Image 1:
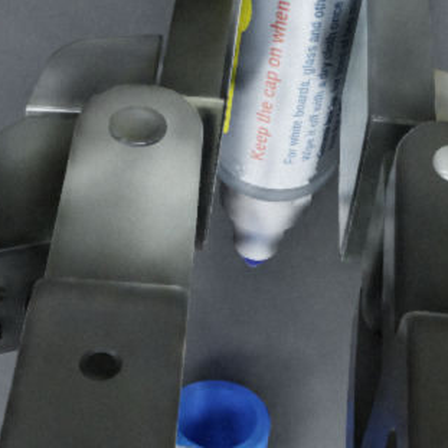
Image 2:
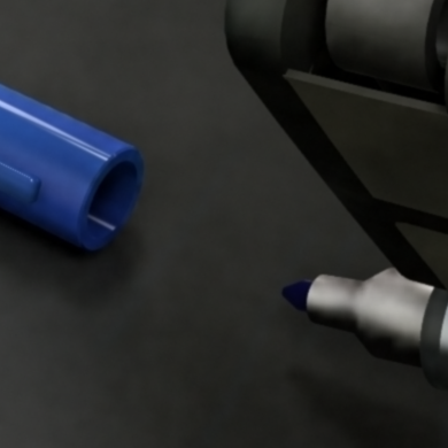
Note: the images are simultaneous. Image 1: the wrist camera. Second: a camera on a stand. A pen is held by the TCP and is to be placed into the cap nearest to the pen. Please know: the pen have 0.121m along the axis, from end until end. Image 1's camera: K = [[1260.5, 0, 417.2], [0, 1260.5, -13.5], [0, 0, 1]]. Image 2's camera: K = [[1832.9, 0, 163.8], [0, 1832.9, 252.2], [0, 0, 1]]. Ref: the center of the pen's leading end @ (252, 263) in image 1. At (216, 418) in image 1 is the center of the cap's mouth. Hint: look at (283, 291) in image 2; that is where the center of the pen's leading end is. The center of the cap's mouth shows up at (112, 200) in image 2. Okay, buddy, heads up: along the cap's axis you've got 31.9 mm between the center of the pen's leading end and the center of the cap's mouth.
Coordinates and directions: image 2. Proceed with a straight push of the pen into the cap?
Not yet. Swing the pen's rear end 12° down in the image and 13° away from the camera, pivoting on its leading end. Then push it straight in.
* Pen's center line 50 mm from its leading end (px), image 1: (292, 36)
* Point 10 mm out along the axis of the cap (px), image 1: (224, 371)
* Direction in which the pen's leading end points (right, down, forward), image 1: [-0.19, 0.71, 0.67]
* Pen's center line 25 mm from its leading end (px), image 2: (434, 322)
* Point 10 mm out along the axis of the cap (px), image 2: (166, 226)
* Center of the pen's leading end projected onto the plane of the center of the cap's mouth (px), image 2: (106, 204)
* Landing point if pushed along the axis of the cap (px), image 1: (226, 419)

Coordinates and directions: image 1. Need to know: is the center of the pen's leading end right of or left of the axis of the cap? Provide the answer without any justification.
Right

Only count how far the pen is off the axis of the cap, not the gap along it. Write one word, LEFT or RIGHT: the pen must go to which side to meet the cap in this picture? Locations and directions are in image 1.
LEFT
